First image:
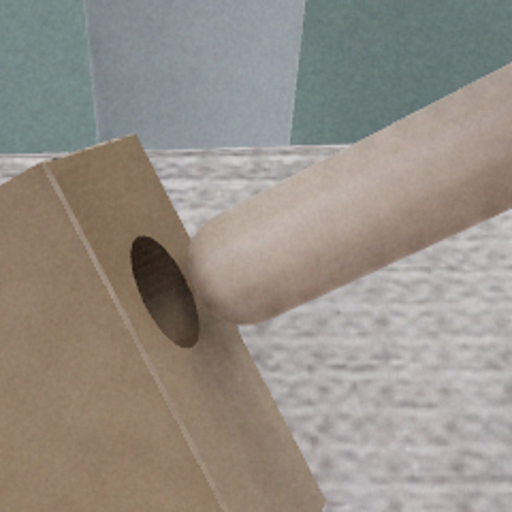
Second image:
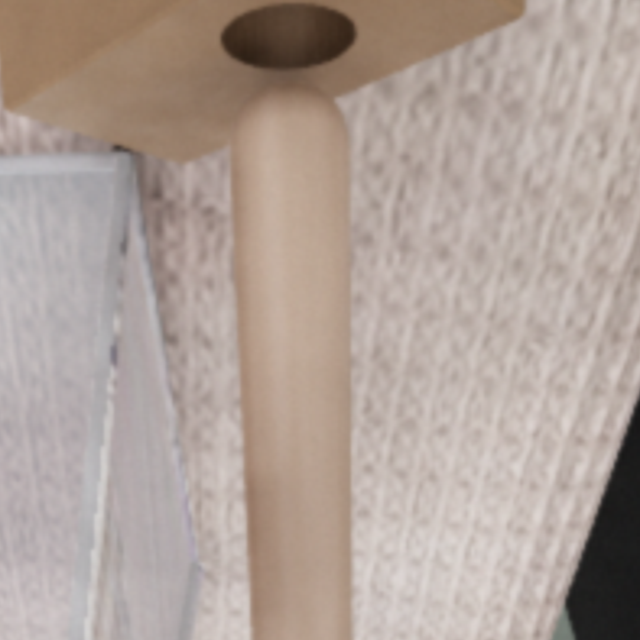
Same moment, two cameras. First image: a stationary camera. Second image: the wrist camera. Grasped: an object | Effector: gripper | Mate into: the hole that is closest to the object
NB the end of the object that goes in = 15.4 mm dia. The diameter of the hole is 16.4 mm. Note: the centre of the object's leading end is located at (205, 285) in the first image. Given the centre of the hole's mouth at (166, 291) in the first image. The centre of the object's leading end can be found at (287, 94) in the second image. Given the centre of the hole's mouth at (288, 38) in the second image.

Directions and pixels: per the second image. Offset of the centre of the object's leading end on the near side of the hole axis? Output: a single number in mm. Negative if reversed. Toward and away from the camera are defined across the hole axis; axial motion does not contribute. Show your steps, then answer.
The second image: leading end at (287, 94), hole at (288, 38)
The first image: leading end at (205, 285), hole at (166, 291)
Let g be the gap along the axis, d the offset away from the second image's camera, and s the offset to the right in the second image
s ≈ -0.3 mm
In the second image it looks 5.3 mm out along the axis: 0.93 g + 0.36 d = 5.3
In the first image it looks 1.6 mm across the axis (down is positive): 0.62 d - 0.79 s = 1.6
Solving: g = 4.8 mm, d = 2.2 mm
Answer: -2.2
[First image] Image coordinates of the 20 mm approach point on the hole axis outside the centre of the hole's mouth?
(298, 227)
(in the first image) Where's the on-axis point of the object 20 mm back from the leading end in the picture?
(339, 220)
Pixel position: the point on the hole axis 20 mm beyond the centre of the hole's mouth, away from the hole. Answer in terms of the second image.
(294, 231)
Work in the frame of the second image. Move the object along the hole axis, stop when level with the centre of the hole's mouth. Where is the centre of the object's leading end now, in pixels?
(286, 47)
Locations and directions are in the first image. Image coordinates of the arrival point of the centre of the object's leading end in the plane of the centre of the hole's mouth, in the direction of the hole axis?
(175, 300)
